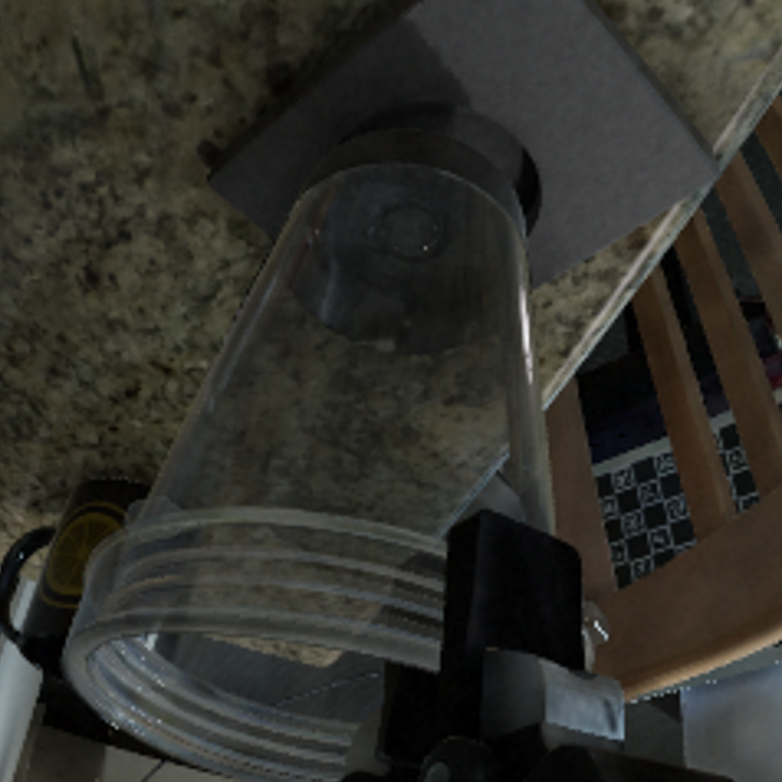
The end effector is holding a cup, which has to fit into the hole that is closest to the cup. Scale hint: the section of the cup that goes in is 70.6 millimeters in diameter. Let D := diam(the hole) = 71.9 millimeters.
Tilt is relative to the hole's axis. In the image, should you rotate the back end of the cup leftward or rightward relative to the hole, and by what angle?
Rightward, 2°
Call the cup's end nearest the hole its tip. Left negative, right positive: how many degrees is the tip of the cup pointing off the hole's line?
2°
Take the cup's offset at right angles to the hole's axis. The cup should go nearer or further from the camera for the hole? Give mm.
Further, 5.8 mm.
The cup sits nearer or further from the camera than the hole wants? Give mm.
Nearer, 5.8 mm.
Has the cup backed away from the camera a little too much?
No
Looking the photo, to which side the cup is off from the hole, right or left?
Left
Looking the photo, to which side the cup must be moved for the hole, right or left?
Right
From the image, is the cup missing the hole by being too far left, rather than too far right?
Yes
